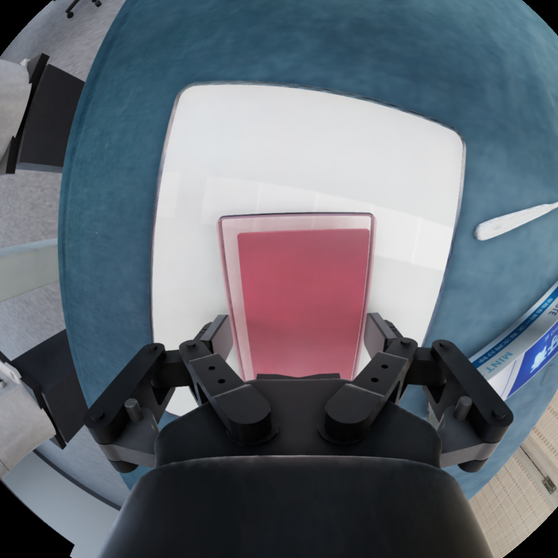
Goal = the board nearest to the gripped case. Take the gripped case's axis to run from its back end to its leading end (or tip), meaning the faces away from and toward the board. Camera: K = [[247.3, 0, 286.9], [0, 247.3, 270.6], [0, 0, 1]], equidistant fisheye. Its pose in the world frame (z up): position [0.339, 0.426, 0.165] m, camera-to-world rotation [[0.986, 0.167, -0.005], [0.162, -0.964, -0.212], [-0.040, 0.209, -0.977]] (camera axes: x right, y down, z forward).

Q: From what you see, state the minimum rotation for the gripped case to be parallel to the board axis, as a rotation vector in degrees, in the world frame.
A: [-9, -2, 0]
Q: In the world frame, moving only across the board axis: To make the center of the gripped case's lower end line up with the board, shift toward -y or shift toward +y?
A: +y
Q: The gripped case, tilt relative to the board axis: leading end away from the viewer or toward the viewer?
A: toward
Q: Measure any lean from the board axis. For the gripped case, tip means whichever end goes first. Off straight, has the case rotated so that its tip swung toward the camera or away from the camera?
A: Toward the camera
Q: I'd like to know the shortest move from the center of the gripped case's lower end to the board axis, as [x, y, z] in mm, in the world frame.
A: [-4.6, 11.9, 0.0]
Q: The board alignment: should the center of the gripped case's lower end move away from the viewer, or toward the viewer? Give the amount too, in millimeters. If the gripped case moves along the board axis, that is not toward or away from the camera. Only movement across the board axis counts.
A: 12.5 mm toward
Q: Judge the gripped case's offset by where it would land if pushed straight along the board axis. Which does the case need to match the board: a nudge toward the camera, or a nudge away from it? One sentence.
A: It needs a nudge toward the camera.
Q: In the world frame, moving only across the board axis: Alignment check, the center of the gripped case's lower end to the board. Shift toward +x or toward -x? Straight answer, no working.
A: -x
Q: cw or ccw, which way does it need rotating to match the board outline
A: cw
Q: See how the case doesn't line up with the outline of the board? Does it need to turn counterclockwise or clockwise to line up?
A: clockwise
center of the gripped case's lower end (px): [298, 323]
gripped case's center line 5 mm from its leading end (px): [298, 328]
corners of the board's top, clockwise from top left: [179, 80], [467, 132], [376, 446], [159, 411]
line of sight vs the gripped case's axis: 33°
